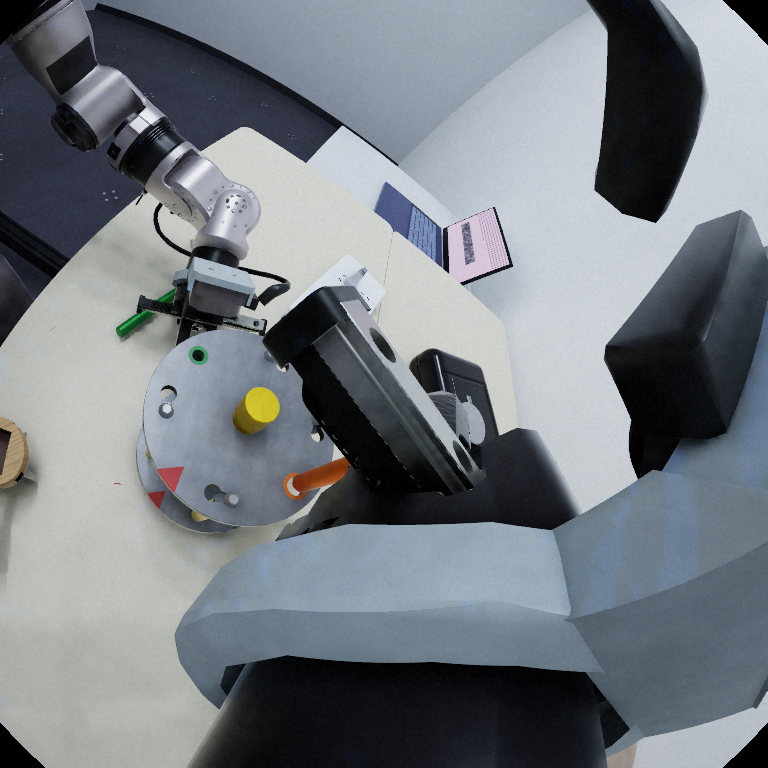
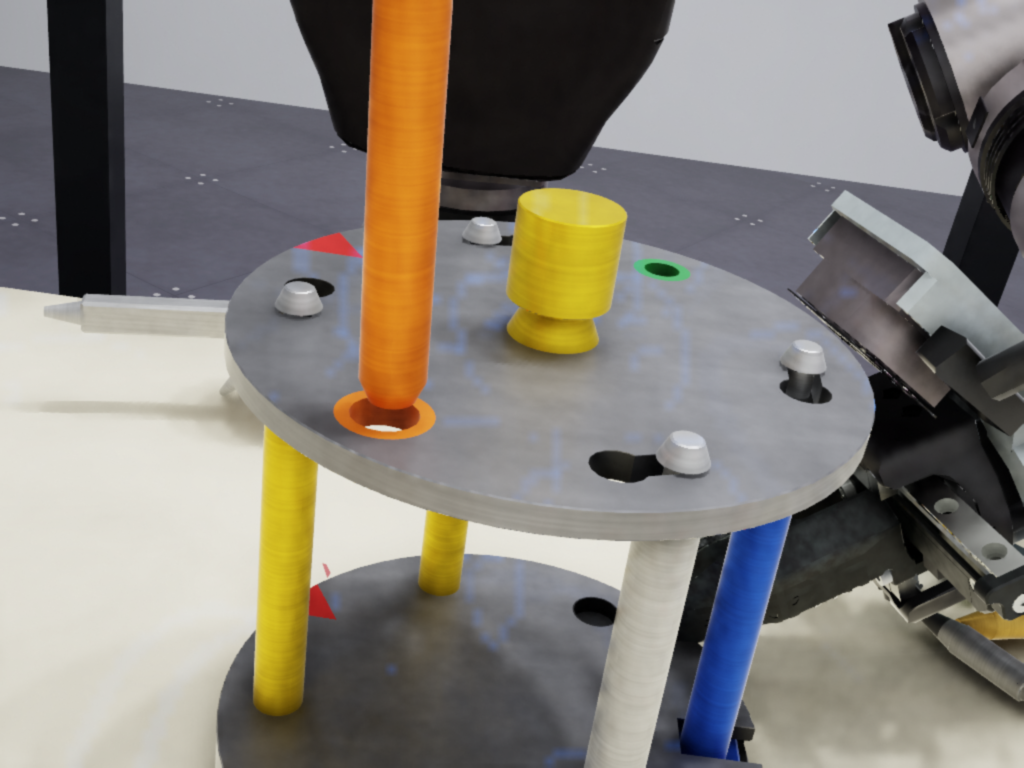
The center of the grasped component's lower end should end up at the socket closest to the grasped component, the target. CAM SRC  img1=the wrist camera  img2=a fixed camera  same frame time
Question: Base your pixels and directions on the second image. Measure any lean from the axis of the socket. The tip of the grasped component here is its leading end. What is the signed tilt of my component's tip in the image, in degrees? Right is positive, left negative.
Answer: 2°
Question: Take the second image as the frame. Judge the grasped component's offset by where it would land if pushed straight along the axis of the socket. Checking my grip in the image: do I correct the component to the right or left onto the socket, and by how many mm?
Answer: Left, 1.0 mm
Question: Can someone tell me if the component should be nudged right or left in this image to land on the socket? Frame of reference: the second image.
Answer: It should be nudged left.
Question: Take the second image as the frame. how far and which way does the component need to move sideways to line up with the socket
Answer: 1.0 mm left
